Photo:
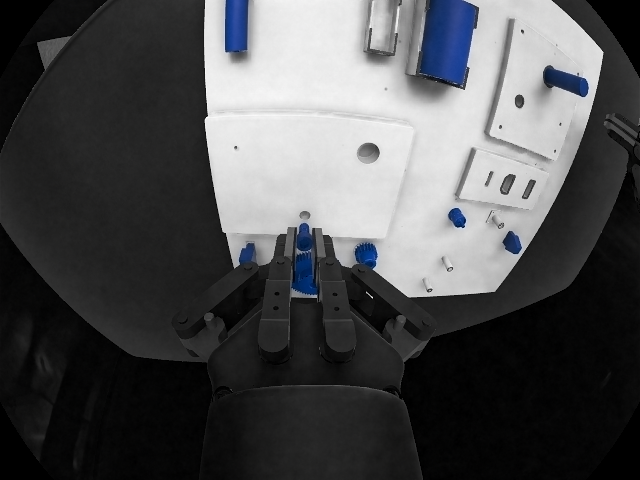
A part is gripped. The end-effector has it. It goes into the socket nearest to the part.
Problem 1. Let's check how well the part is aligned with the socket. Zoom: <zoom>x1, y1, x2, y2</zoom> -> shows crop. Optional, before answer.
<zoom>260, 190, 360, 290</zoom>
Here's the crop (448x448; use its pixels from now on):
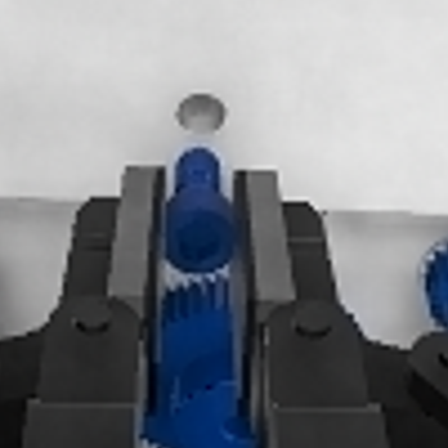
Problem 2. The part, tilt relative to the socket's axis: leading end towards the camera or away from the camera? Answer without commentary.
away
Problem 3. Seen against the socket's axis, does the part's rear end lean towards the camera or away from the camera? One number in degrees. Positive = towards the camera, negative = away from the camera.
13
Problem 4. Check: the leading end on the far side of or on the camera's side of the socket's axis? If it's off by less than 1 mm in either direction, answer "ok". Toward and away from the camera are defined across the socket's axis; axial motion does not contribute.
far side
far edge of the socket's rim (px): [200, 134]
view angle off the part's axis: 25°
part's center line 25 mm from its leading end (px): [198, 233]
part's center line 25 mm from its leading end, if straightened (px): [195, 260]
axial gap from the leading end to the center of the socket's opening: 0.82 cm
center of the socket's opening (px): [201, 114]
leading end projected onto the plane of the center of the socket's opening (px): [199, 141]
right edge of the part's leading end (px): [220, 168]
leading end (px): [198, 167]
